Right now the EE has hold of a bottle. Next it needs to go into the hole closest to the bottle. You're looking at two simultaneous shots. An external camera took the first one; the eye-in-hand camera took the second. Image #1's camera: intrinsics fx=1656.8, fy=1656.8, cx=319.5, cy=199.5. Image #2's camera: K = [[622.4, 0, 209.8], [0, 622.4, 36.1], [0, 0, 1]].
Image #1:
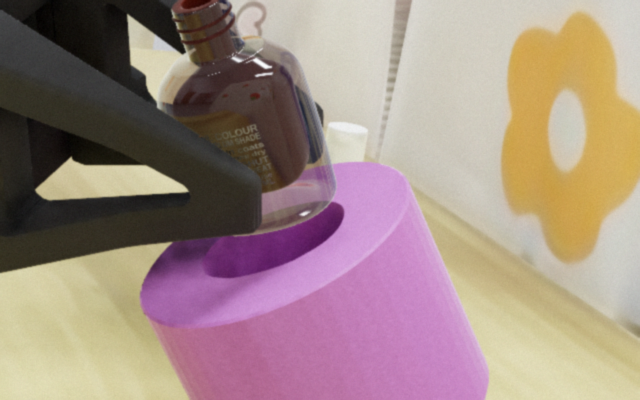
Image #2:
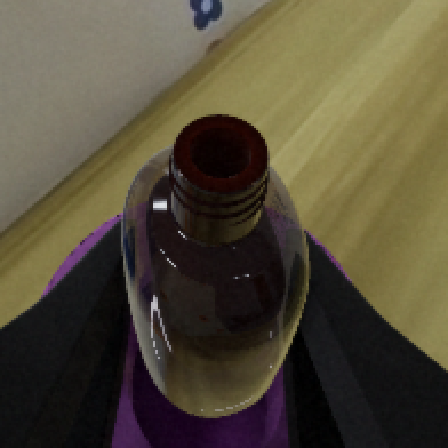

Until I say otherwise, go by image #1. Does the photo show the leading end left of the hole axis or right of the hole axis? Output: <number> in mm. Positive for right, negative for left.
+3.0
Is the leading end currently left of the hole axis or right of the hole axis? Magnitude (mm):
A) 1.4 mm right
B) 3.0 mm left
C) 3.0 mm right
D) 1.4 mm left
C
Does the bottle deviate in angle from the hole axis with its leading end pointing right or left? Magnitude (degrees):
Left, 5°
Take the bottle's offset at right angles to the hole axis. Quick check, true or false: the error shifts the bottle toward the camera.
True
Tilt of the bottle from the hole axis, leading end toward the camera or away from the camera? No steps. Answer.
Away
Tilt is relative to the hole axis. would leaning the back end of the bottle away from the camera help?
yes
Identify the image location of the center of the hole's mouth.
(272, 238)
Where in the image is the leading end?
(272, 207)
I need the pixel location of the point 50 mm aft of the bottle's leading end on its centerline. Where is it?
(201, 10)
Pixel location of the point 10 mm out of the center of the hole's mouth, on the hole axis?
(255, 202)
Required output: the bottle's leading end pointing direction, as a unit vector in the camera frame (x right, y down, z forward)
[0.29, 0.85, 0.45]
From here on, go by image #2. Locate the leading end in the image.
(206, 322)
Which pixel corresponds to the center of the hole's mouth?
(202, 358)
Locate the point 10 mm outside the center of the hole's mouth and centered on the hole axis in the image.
(204, 344)
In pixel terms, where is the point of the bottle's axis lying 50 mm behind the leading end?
(219, 162)
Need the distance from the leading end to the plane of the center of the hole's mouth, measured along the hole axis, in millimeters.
8.3 mm
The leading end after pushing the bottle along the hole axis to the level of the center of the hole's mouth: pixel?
(204, 334)
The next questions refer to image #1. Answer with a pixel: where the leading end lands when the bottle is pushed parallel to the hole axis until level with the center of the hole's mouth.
(286, 237)
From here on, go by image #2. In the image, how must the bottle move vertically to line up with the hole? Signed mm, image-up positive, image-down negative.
-4.2 mm
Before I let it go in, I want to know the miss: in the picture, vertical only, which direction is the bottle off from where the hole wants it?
Up
